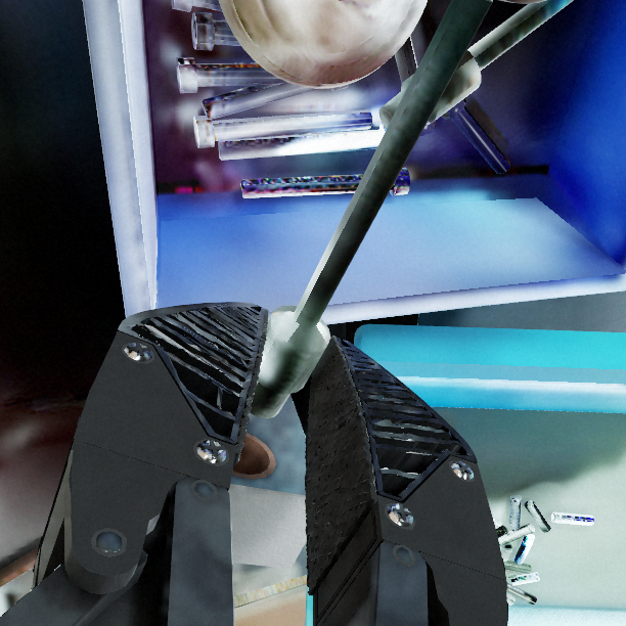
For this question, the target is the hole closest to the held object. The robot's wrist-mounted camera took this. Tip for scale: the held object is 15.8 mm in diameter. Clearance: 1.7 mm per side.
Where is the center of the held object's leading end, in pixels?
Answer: (261, 402)
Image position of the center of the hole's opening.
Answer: (239, 452)
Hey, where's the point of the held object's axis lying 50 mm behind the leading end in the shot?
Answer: (332, 266)
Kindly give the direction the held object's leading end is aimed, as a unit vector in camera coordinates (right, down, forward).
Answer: [-0.39, 0.65, 0.65]
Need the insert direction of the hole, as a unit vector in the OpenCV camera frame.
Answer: [-0.40, 0.81, 0.42]
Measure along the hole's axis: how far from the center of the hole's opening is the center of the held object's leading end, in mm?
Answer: 20.5 mm
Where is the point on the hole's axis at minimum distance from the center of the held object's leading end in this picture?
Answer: (264, 397)
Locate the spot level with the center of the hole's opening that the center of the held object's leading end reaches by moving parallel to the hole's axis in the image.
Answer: (236, 458)
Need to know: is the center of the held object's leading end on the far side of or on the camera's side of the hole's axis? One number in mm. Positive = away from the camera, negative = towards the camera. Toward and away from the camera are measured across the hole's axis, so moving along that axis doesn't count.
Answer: -3.3
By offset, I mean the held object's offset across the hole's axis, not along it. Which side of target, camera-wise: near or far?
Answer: Near.
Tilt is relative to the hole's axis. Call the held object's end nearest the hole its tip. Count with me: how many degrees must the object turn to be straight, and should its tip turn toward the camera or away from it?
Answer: 15.7 degrees, toward the camera.
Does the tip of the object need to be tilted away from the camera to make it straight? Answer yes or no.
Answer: no
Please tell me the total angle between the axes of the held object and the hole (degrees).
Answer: 15.9°
